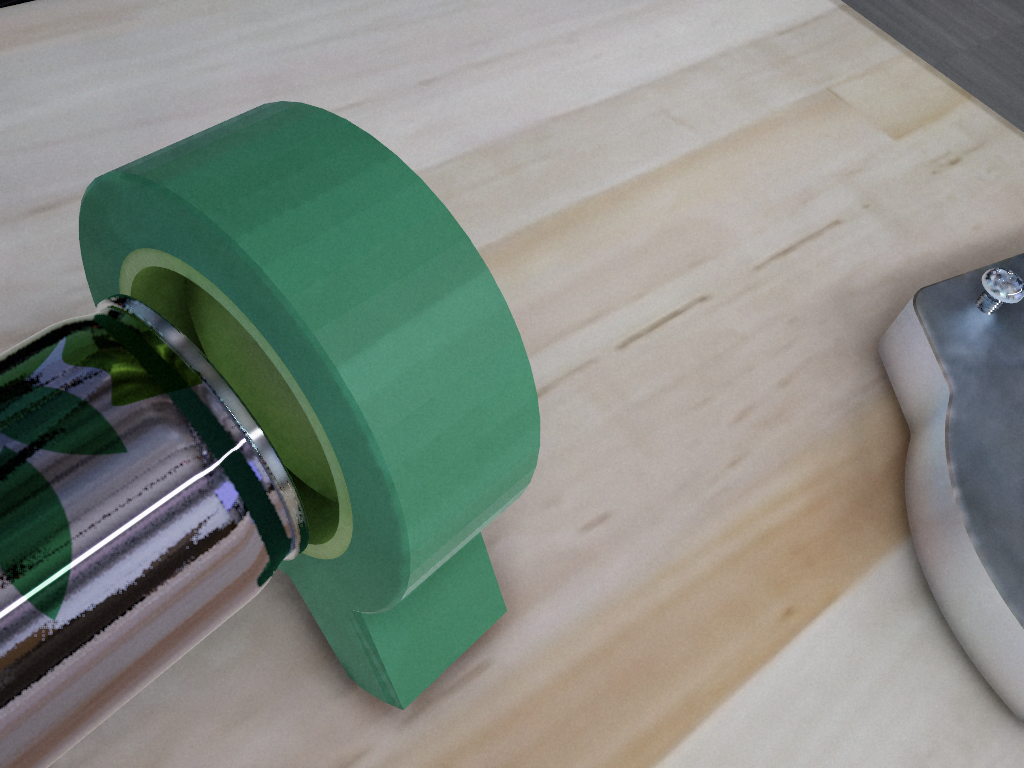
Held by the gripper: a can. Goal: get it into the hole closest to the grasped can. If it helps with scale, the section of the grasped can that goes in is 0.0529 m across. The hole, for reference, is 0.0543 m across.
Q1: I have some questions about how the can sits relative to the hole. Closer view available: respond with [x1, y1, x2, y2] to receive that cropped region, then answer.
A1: [0, 120, 600, 720]
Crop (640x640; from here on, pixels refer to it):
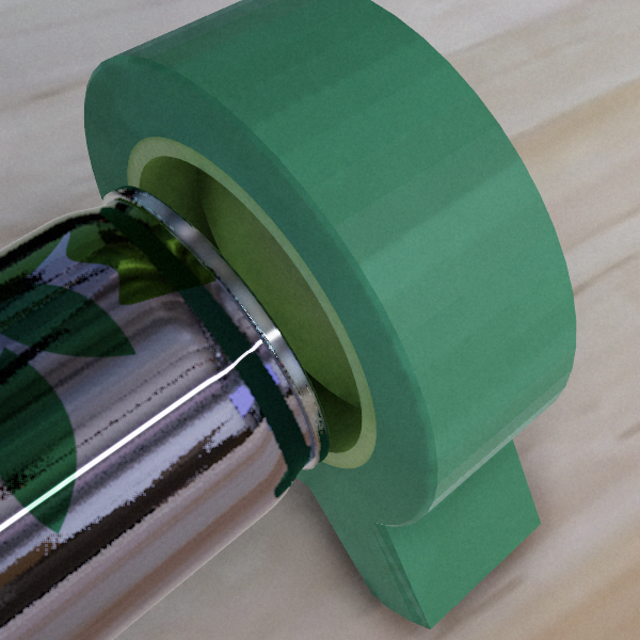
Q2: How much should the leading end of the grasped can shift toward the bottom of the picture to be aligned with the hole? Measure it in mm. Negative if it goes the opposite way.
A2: 0
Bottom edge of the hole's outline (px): (342, 452)
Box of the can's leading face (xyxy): [115, 183, 332, 459]
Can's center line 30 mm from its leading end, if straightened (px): (40, 444)
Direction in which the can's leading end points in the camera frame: [0.67, -0.55, 0.50]
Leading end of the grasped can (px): (221, 328)
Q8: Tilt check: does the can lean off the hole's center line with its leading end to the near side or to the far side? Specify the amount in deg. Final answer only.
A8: Near side, 3 degrees
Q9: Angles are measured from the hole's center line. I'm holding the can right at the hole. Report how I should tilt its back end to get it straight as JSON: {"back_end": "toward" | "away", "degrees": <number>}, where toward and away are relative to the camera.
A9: {"back_end": "toward", "degrees": 3}
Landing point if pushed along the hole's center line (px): (246, 312)
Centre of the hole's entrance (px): (245, 312)
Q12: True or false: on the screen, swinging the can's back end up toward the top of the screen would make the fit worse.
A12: False
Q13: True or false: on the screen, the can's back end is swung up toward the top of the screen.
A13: False
